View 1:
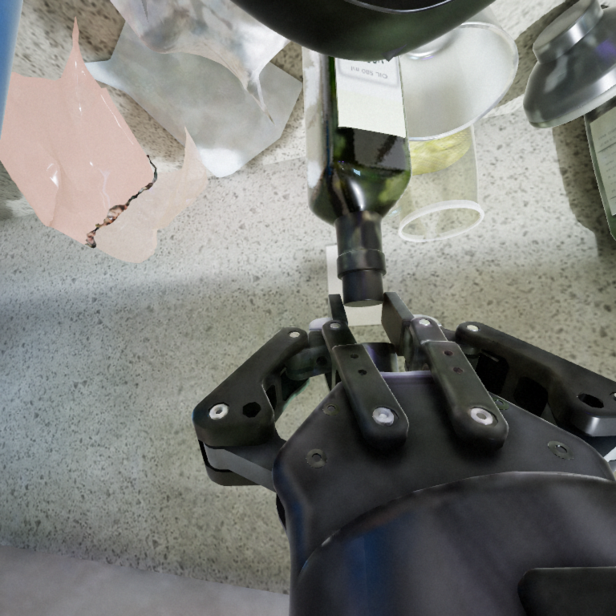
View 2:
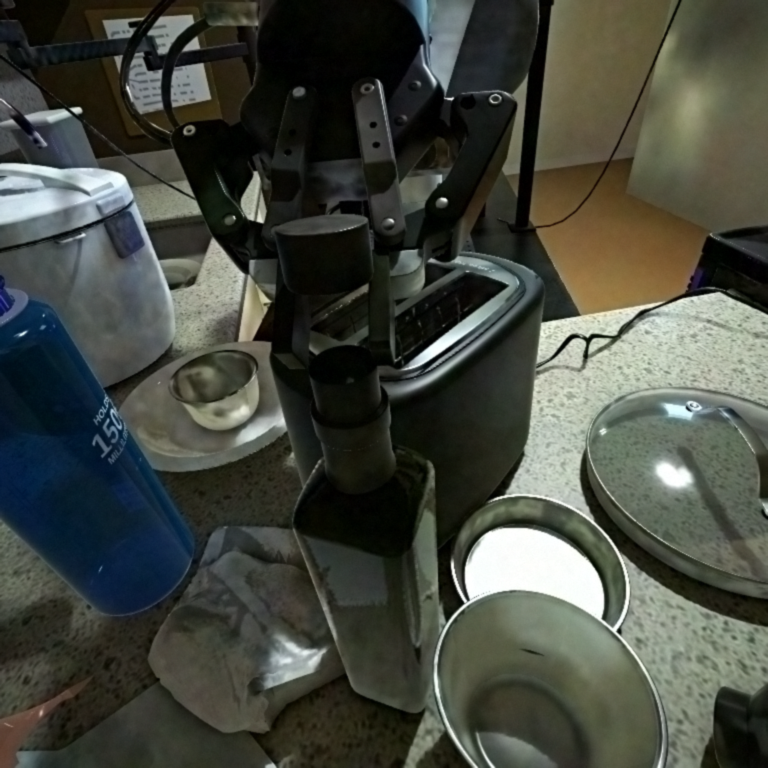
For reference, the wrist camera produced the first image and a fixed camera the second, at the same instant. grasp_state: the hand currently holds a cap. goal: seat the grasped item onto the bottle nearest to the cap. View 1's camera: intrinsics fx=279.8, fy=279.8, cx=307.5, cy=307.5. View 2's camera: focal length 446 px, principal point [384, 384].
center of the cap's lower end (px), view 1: [367, 346]
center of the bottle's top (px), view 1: [363, 304]
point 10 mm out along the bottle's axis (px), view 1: [364, 320]
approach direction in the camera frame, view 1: [-0.04, -0.99, 0.17]
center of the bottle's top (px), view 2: [342, 363]
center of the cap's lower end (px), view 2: [330, 281]
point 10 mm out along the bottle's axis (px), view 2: [337, 339]
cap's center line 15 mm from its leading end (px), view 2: [323, 236]
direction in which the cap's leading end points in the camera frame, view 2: [0.09, 0.85, 0.51]
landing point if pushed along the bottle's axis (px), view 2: [341, 345]
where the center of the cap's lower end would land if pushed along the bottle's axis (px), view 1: [363, 300]

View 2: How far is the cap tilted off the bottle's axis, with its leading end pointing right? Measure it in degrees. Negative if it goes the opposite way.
-1

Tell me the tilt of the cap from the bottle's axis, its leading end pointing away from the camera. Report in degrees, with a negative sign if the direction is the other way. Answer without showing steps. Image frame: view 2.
-7

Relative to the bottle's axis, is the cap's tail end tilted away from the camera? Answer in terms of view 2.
yes

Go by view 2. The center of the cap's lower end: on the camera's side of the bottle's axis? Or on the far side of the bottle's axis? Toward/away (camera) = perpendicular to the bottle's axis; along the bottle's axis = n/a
far side

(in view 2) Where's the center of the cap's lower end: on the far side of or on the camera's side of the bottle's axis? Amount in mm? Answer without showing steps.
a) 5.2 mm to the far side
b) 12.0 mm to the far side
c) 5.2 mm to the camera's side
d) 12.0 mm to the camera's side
b
